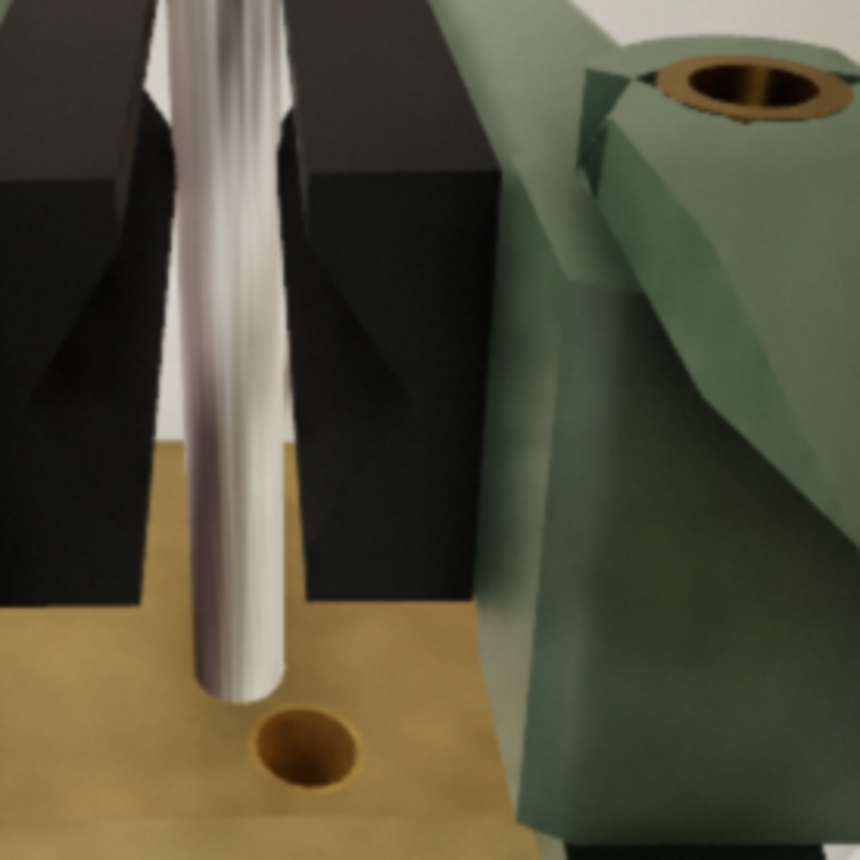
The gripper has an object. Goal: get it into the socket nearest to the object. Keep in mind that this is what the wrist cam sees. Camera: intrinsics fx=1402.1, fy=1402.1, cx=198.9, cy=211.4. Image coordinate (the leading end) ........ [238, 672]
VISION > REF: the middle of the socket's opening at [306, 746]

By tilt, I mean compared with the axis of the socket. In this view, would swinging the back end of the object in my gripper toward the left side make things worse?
Yes
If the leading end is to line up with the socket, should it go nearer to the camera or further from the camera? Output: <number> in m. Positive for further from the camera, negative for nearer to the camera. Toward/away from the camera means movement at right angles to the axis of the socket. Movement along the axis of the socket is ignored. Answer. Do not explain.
-0.0001
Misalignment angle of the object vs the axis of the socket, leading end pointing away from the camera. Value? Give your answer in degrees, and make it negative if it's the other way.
+1
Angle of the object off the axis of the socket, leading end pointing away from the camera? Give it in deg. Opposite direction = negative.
+1
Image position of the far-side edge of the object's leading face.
[243, 640]
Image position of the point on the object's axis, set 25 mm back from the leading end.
[233, 446]
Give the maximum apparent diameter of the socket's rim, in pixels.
102 px
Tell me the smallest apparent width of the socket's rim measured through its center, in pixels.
77 px
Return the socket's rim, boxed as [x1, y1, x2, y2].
[255, 709, 357, 787]
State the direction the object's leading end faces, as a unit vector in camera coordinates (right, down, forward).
[0.03, 0.90, 0.44]
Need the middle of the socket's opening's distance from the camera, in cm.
14.0 cm
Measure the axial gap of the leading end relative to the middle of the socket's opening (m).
0.0077 m
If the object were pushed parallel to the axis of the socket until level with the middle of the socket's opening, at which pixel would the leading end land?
[232, 734]
